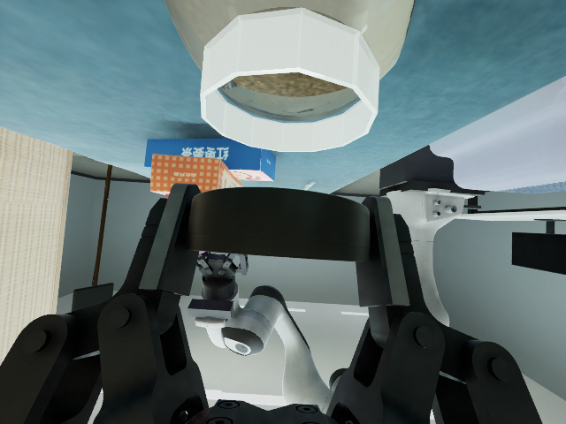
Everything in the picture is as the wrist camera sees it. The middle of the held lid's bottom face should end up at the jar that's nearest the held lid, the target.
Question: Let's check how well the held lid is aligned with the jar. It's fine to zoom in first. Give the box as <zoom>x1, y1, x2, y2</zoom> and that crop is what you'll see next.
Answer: <zoom>160, 40, 460, 340</zoom>
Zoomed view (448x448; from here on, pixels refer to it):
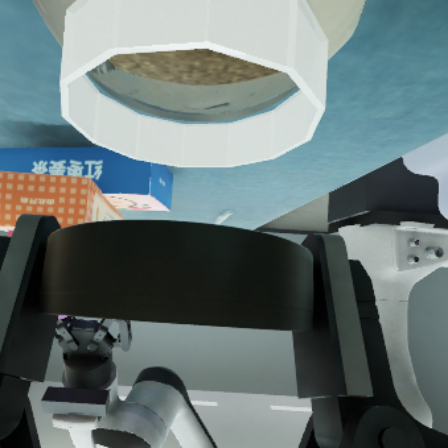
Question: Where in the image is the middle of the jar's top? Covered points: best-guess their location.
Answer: (189, 128)
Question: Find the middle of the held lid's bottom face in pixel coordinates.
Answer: (180, 256)
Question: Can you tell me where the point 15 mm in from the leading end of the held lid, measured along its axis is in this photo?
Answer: (176, 314)
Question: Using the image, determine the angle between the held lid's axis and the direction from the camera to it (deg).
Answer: 79°
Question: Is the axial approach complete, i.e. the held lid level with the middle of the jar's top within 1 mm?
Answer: No
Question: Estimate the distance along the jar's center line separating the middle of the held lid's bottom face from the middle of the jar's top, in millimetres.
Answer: 30 mm
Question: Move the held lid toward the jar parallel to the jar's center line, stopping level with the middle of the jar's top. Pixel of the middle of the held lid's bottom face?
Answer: (187, 145)
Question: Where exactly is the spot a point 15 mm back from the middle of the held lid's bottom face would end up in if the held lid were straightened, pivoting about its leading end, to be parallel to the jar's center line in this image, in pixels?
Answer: (176, 313)
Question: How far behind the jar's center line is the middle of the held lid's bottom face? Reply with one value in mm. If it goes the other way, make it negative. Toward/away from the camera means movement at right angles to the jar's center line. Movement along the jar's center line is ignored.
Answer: 11
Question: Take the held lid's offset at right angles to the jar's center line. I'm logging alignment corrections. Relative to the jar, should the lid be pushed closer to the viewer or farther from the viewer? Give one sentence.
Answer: It should be pushed closer to the viewer.
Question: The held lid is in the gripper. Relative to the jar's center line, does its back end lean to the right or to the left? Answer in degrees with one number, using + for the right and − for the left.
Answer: 0
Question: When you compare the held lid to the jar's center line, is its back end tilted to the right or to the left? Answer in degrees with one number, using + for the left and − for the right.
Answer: 0
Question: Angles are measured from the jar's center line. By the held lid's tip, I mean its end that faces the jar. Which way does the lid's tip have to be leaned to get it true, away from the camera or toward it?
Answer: Toward
